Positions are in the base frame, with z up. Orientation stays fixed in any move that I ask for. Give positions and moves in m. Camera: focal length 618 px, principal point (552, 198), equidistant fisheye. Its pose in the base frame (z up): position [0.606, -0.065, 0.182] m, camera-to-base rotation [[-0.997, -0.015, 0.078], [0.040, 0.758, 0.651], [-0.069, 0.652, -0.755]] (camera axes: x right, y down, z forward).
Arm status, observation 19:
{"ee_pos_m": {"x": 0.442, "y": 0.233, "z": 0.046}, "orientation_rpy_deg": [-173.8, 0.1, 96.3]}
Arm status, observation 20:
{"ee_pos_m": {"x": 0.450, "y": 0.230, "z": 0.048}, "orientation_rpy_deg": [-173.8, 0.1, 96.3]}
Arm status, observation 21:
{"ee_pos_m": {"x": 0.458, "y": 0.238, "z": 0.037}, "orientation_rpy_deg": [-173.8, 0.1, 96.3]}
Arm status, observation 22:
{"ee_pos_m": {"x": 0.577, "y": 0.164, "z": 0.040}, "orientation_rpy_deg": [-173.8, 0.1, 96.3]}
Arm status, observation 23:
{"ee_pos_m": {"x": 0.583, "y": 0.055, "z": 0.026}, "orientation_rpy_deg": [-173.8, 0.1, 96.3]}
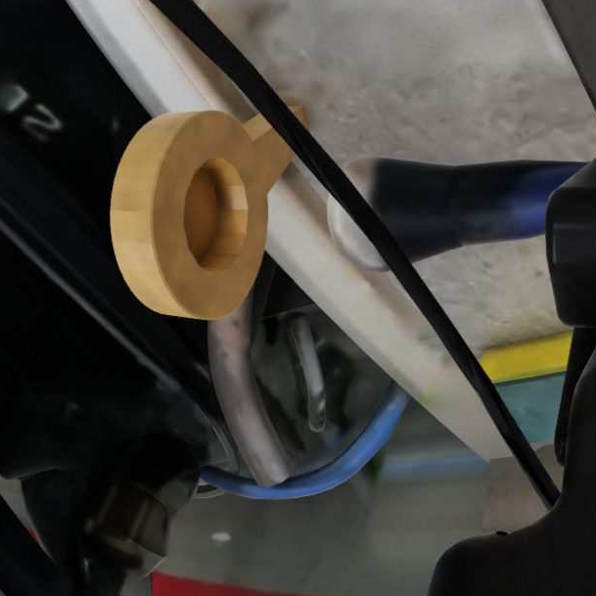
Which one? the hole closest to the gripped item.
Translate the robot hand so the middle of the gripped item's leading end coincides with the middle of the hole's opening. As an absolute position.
{"x": 0.629, "y": 0.047, "z": 0.035}
